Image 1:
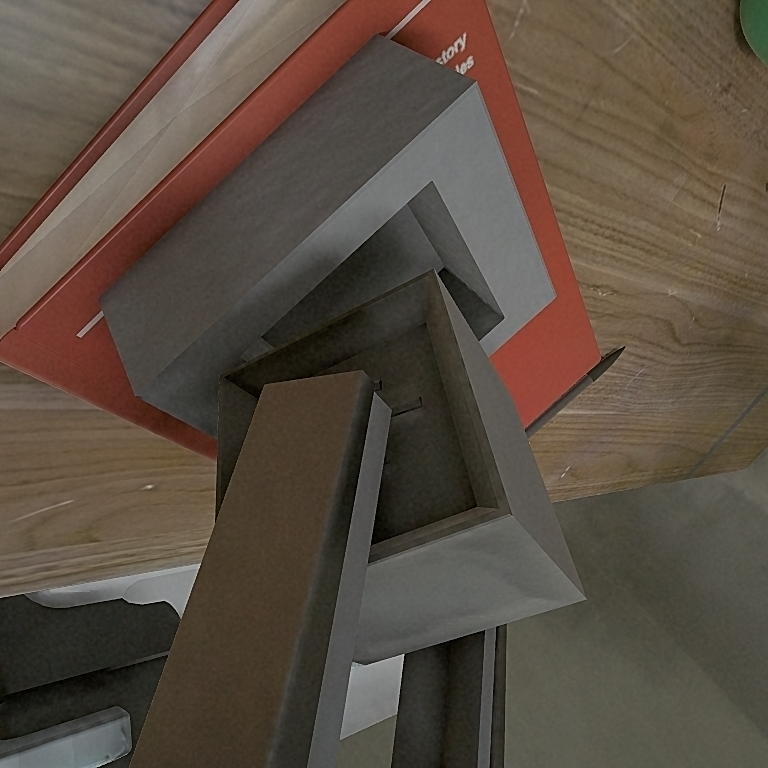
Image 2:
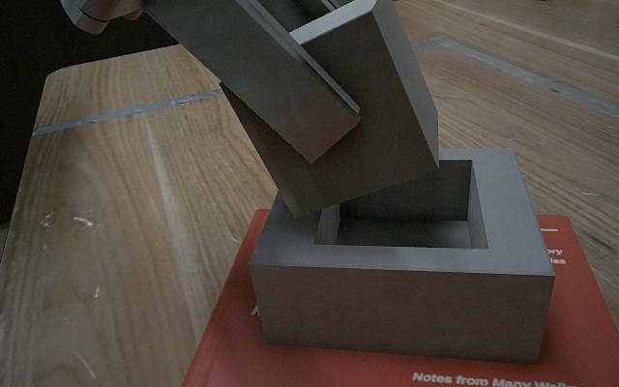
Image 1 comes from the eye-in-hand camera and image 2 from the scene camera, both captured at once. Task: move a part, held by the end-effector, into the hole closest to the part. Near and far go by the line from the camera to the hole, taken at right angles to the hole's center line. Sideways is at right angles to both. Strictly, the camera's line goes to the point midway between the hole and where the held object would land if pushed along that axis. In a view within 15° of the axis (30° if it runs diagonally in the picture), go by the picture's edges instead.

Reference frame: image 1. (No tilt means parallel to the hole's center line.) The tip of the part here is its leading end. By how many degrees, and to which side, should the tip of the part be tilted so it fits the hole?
22° to the left
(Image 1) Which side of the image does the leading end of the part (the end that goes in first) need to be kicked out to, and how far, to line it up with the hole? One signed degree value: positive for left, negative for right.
22°
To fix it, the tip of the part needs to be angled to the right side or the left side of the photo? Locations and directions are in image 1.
It needs to be angled to the left side.
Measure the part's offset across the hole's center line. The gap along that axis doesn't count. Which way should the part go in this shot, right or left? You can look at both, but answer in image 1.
It should go right.
